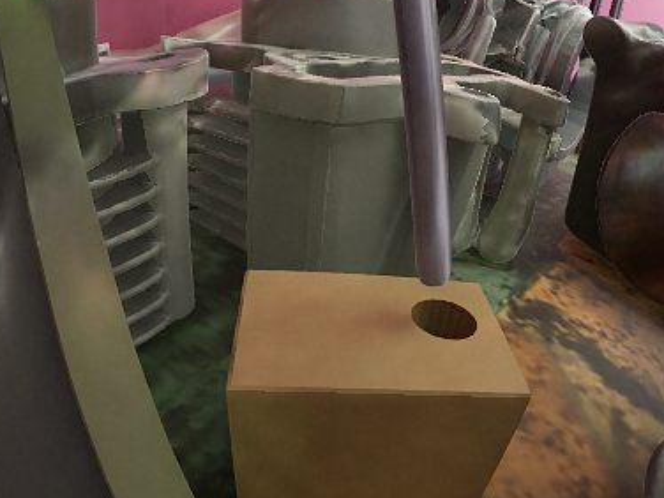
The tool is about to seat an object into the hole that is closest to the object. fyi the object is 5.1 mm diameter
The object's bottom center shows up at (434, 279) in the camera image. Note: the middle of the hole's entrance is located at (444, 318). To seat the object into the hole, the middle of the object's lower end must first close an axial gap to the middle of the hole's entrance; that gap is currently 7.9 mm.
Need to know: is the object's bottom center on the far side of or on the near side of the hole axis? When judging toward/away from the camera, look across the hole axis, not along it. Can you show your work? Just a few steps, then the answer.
Bottom at (434, 279), hole at (444, 318)
Gap along the axis ≈ 7.9 mm
Pushed straight in, it lands at (424, 321)
Its miss has a component of 8.2 px to the near side
Scale that way ≈ 3.47 px/mm
Offset = 8.2 / 3.47 = 2.4 mm
So: Near side

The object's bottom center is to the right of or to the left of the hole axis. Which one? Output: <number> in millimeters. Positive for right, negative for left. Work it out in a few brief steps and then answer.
Bottom at (434, 279), hole at (444, 318)
Gap along the axis ≈ 7.9 mm
Pushed straight in, it lands at (424, 321)
Its miss has a component of 18.8 px left
Scale that way ≈ 6.27 px/mm
Offset = 18.8 / 6.27 = 3.0 mm
So: -3.0

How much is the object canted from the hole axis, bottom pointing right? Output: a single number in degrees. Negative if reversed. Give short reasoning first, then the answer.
Bottom at (434, 279)
30 mm back along its center line: (421, 75)
If it were straight, that would be at (479, 80)
The difference has a component of 57.1 px left
At about 8.16 px/mm, that's 57.1 / 8.16 = 7.0 mm
Its top leans asin(7.0 / 30) = 13° that way, so its bottom points right
So: 13
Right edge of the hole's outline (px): (477, 327)
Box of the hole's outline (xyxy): [410, 299, 477, 340]
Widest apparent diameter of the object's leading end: 34 px
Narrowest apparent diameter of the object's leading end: 17 px
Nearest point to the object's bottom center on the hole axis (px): (455, 276)
